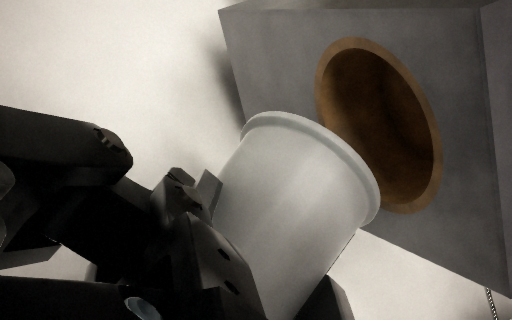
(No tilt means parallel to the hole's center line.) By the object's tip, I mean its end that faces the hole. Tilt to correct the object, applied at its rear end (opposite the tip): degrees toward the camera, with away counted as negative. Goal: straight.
-6.7°
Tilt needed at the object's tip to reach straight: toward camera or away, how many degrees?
Toward, 6.7°
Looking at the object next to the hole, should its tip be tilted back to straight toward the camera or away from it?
Its tip should be tilted back toward the camera.
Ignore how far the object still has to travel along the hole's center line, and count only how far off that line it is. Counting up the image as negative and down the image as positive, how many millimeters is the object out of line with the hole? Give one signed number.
+3.3 mm
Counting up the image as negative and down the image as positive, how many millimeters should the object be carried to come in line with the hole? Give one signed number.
-3.3 mm
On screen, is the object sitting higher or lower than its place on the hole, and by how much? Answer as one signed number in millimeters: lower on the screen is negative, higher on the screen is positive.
-3.3 mm
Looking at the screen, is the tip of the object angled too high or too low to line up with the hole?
Too high
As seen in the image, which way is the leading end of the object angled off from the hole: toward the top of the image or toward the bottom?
top
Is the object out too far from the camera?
Yes
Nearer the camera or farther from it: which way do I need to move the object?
Nearer the camera.
